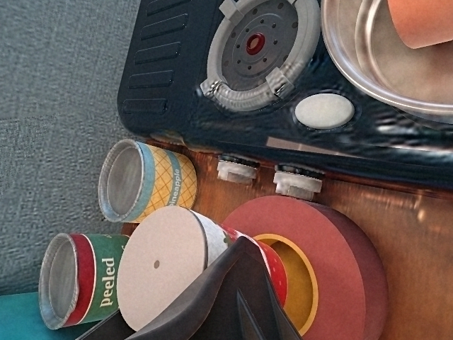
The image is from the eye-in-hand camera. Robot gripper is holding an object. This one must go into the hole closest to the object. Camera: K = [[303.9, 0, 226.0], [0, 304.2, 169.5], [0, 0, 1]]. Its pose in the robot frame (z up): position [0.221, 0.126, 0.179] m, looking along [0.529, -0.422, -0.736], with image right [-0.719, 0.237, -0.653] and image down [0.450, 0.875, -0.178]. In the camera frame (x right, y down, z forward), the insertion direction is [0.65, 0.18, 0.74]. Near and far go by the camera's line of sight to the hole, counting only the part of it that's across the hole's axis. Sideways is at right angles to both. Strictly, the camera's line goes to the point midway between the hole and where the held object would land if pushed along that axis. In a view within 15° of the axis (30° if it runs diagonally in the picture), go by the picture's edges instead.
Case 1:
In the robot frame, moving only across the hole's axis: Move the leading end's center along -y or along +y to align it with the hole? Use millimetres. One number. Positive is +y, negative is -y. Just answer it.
2.5

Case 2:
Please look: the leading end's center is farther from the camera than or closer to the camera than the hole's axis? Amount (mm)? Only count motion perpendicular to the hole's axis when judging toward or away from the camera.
5.3 mm farther

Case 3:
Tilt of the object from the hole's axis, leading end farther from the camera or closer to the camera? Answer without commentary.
Farther

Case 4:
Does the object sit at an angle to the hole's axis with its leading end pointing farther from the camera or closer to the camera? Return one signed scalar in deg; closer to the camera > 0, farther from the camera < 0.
-6.7

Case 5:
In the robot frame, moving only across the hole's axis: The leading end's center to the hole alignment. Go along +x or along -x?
-x

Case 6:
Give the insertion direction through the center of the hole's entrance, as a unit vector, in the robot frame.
[0.00, 0.00, -1.00]

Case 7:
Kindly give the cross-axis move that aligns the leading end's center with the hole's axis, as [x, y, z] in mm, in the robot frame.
[-5.1, 2.5, 0.0]

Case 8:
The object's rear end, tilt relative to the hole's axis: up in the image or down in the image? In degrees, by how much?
11.6° up

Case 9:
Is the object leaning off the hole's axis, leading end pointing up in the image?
No

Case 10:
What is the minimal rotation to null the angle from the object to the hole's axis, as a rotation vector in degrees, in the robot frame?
[-11, 8, 0]

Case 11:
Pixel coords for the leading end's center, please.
(247,286)

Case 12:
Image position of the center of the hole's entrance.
(269,286)

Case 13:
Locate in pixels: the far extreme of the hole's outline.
(233,292)

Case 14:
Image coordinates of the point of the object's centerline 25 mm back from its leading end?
(217,278)

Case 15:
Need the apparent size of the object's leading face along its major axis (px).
97

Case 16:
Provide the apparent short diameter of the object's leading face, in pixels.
77

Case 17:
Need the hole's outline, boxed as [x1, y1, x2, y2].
[233, 238, 313, 338]

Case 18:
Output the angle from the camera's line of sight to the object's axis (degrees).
33.0

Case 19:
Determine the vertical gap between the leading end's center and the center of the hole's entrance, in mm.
11.0

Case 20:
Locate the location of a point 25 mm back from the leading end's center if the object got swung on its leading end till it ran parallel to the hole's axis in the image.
(213,291)

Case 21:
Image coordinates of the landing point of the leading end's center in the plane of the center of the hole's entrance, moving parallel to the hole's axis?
(260,283)
